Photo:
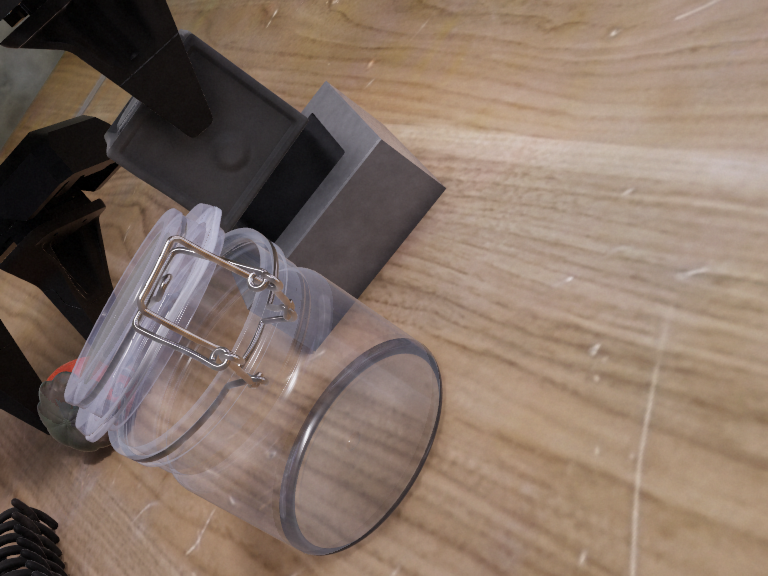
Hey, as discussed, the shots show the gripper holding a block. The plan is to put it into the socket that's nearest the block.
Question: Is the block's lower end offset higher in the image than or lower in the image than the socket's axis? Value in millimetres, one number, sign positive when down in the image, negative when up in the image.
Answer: 0
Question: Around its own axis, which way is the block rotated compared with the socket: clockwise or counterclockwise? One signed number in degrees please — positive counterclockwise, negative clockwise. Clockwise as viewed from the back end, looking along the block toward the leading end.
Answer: +6
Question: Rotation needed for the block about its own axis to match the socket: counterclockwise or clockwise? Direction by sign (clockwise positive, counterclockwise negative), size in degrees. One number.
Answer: +6
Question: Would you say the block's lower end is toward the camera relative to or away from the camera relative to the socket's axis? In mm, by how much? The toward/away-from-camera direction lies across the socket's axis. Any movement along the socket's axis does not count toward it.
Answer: away, 1 mm
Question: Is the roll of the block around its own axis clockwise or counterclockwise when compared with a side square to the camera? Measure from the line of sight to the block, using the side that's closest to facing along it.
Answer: clockwise
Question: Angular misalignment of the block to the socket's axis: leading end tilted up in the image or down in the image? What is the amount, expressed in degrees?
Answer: 0°
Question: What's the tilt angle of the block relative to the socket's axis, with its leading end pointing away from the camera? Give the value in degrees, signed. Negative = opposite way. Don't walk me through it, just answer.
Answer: -8
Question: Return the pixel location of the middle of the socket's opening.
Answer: (285, 185)
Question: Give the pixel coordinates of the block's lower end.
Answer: (258, 168)
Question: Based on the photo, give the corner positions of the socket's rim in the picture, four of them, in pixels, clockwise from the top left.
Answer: (312, 112), (345, 152), (256, 265), (232, 215)
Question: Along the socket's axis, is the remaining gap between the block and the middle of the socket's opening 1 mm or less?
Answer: no
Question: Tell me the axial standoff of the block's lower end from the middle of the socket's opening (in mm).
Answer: 13 mm
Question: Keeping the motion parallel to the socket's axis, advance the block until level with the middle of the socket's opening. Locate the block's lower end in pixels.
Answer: (284, 186)
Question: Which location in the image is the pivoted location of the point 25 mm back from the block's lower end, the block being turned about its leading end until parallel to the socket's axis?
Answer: (209, 133)
